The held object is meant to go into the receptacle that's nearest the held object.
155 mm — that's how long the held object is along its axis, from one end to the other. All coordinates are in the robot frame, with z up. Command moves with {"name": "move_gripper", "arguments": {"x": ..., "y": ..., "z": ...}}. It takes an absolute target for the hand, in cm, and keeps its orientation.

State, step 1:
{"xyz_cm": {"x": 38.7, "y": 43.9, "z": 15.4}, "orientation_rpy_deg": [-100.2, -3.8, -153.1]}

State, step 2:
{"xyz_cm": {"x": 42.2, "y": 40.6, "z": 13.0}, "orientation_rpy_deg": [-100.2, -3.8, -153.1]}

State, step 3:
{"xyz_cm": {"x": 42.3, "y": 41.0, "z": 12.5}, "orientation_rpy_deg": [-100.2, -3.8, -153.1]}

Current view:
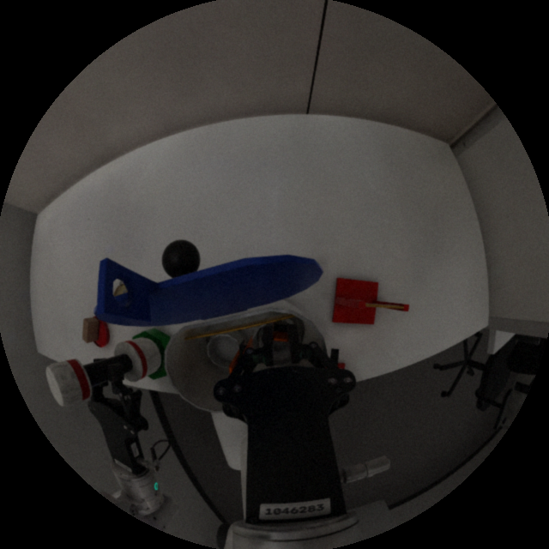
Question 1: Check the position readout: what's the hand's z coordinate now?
12.5 cm
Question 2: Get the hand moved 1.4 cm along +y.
{"name": "move_gripper", "arguments": {"x": 42.3, "y": 42.4, "z": 12.5}}
